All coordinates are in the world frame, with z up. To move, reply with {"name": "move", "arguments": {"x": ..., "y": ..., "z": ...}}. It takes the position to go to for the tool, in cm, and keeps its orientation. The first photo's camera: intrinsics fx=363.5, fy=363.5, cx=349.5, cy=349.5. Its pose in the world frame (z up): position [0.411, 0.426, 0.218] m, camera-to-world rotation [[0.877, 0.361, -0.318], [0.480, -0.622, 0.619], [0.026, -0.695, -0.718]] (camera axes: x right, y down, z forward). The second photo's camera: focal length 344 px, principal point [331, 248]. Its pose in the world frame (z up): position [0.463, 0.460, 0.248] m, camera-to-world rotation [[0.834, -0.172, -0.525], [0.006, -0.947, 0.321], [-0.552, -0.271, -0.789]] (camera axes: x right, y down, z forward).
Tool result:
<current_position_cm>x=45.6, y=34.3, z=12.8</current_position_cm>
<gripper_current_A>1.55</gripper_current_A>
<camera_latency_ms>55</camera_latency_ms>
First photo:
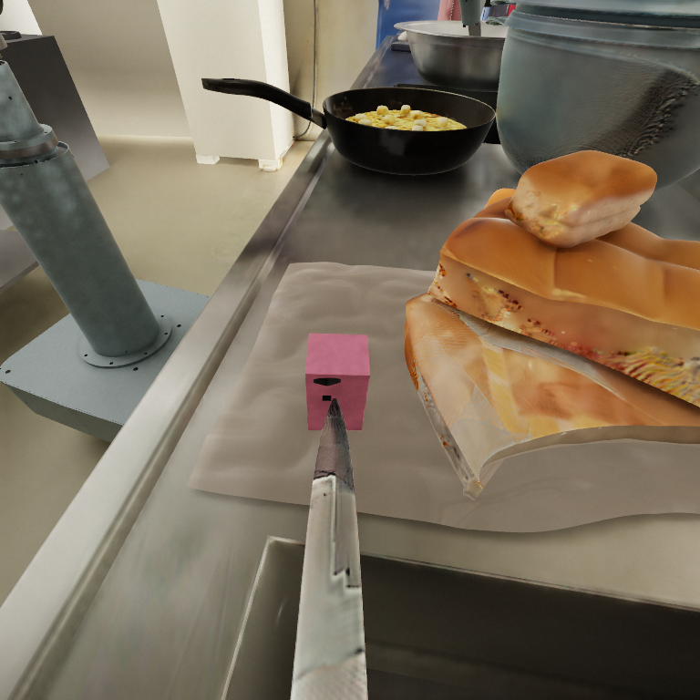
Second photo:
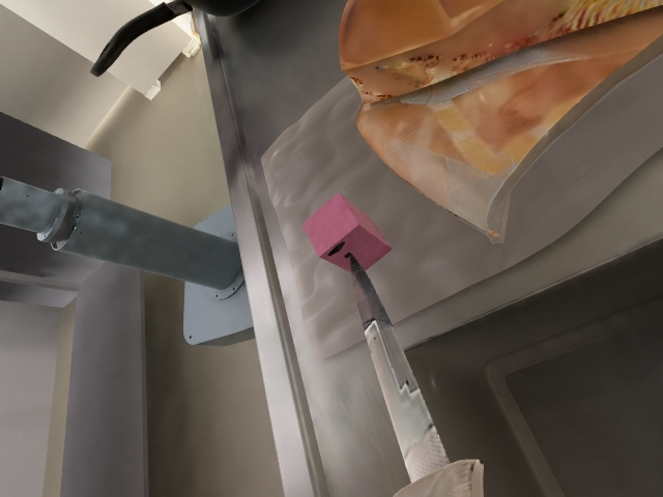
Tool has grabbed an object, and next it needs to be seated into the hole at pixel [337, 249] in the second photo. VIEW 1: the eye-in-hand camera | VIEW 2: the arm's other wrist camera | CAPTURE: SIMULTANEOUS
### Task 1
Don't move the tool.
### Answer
{"name": "move", "arguments": {"x": 45.6, "y": 34.3, "z": 12.8}}
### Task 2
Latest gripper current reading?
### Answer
1.55 A
